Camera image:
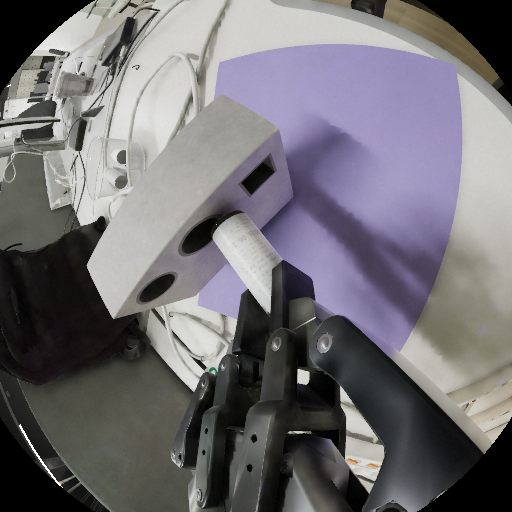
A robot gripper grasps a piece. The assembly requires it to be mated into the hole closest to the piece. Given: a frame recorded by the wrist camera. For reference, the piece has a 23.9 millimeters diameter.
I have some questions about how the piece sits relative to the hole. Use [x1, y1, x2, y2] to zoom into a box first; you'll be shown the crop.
[160, 150, 320, 310]
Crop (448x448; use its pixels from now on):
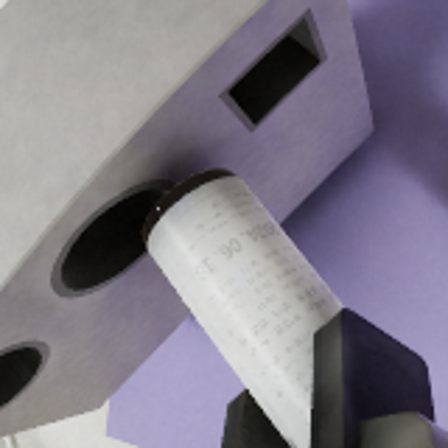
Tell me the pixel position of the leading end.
[187, 204]
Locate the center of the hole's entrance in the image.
[118, 241]
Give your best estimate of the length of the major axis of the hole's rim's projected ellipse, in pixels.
139 px
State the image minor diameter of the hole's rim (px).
57 px
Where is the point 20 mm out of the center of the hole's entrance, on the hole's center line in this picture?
[180, 312]
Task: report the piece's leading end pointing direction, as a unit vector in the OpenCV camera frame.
[-0.59, -0.77, 0.22]
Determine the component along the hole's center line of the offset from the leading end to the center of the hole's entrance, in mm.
3.1 mm
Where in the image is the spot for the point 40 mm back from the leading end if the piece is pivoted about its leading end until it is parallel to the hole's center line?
[321, 347]
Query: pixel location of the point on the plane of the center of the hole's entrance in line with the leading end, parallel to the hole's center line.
[177, 194]
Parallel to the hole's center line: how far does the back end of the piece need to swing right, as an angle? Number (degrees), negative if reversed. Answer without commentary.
5.8
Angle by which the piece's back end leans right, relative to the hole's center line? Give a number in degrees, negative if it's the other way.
-5.8
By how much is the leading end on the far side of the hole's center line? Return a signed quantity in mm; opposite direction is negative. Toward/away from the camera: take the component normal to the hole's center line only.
2.9
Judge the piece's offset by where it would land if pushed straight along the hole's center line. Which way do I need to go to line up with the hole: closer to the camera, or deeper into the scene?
Closer to the camera.
